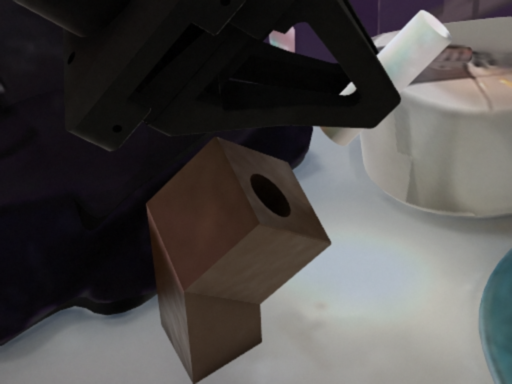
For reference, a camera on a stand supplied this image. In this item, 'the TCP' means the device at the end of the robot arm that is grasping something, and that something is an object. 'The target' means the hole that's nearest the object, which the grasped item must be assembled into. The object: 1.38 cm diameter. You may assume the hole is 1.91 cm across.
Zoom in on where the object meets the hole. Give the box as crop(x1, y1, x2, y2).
crop(210, 0, 480, 270)
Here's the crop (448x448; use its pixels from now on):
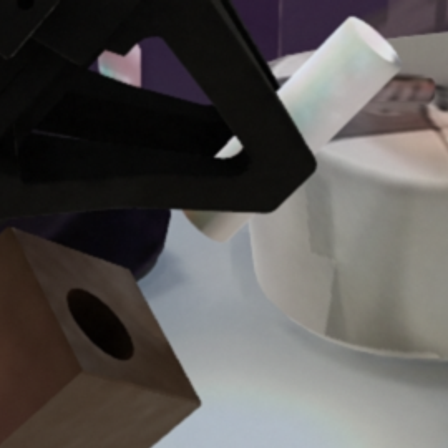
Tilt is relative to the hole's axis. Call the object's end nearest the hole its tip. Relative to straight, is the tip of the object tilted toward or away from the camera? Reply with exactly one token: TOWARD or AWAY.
AWAY
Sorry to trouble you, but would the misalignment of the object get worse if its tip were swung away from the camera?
Yes
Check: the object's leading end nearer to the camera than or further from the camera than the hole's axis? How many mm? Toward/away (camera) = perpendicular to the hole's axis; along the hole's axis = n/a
further, 3 mm
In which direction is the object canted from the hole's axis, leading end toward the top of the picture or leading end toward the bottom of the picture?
down
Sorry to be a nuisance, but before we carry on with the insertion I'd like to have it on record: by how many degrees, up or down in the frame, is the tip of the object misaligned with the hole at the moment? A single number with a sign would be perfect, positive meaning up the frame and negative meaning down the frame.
-3°
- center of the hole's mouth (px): [100, 324]
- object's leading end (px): [202, 217]
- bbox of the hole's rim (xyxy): [66, 288, 133, 360]
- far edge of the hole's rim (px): [113, 312]
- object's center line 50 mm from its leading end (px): [375, 42]
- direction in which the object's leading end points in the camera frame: [-0.61, 0.63, 0.47]
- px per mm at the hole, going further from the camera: 1.9
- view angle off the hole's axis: 67 degrees
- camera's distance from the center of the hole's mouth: 33.4 cm
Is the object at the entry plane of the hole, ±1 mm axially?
no
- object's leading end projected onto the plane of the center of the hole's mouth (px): [98, 313]
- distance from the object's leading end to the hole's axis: 4 mm
